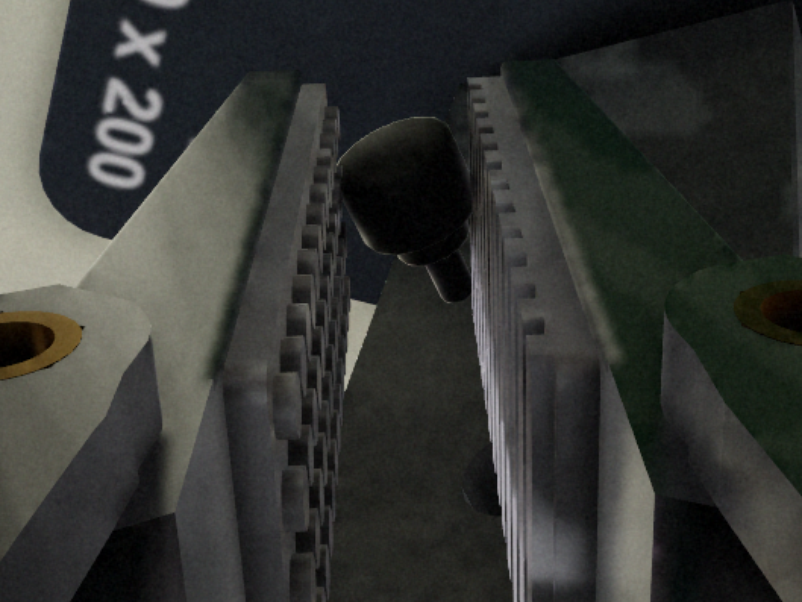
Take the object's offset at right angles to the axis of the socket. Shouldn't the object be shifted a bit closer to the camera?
No

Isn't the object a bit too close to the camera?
Yes

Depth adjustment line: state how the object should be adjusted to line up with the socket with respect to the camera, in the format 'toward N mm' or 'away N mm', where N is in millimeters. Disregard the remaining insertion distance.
away 3 mm

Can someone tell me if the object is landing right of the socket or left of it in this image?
It's landing right of it.
